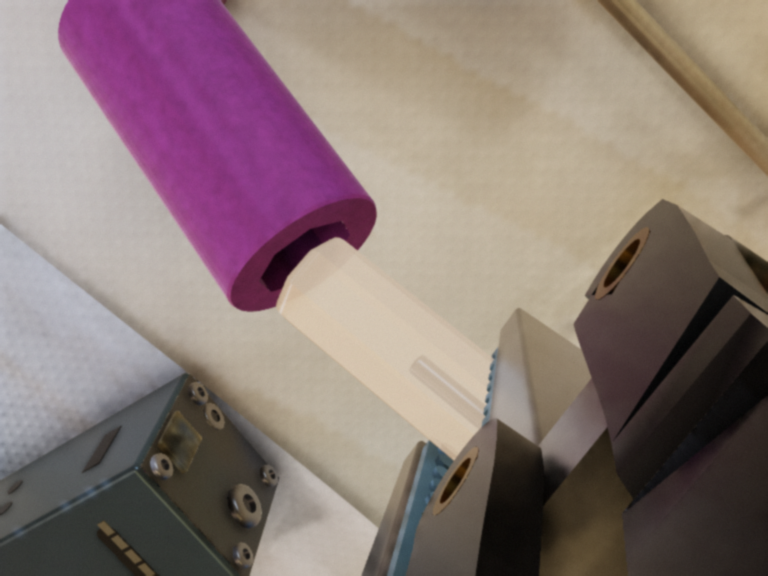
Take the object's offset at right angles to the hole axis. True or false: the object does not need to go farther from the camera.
False

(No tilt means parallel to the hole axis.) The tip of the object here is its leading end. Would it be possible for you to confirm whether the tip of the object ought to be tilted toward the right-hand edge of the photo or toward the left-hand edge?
It ought to be tilted toward the right-hand edge.

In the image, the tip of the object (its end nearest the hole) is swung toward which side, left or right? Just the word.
left

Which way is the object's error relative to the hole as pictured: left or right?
Left

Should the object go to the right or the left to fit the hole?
It should go to the right.
